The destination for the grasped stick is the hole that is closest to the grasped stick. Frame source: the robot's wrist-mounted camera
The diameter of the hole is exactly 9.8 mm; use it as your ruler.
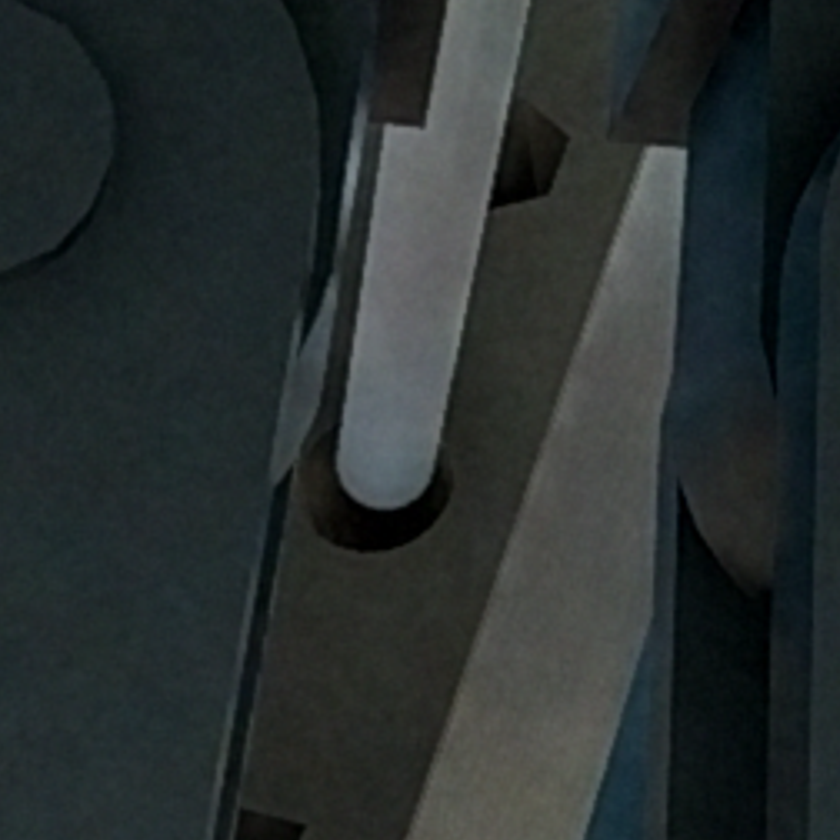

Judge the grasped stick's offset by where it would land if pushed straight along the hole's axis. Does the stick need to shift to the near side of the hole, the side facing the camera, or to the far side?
far

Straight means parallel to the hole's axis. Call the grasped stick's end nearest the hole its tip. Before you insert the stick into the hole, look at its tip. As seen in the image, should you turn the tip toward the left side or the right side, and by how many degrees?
The right side, 9 degrees

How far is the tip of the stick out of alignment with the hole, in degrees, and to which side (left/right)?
9 degrees, left

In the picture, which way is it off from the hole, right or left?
right

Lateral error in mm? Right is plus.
0.7 mm

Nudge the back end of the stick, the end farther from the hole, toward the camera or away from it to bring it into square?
Away from it

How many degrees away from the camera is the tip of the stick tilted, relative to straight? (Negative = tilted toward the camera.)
9°

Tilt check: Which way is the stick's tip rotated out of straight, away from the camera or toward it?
The tip is rotated 9° away from the camera.
